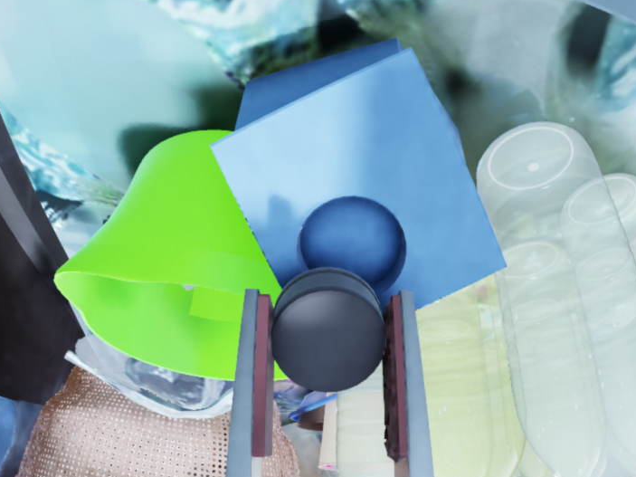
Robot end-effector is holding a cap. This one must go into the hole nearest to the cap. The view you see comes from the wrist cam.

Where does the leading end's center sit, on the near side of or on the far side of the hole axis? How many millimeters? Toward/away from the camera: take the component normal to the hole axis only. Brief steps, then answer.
Leading end at [327, 317], hole at [351, 250]
Gap along the axis ≈ 4.7 mm
Pushed straight in, it lands at [327, 312]
Its miss has a component of 62.5 px to the far side
Scale that way ≈ 3.02 px/mm
Offset = 62.5 / 3.02 = 20.7 mm
Final answer: Far side, 20.7 mm
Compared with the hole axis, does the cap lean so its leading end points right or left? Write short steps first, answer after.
Leading end at [327, 317]
20 mm back along its center line: [328, 344]
If it were straight, that would be at [324, 345]
The difference has a component of 4.1 px right
At about 3.7 px/mm, that's 4.1 / 3.7 = 1.1 mm
Its rear end leans asin(1.1 / 20) = 3° that way, so its leading end points left
Final answer: Left
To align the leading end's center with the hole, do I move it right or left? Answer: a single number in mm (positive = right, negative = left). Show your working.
Leading end at [327, 317], hole at [351, 250]
Gap along the axis ≈ 4.7 mm
Pushed straight in, it lands at [327, 312]
Its miss has a component of 21.3 px left
Scale that way ≈ 3.18 px/mm
Offset = 21.3 / 3.18 = 6.7 mm
Final answer: 6.7
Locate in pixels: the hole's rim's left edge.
[296, 248]
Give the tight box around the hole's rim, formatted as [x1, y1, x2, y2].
[296, 196, 406, 302]
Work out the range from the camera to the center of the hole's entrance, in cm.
14.3 cm
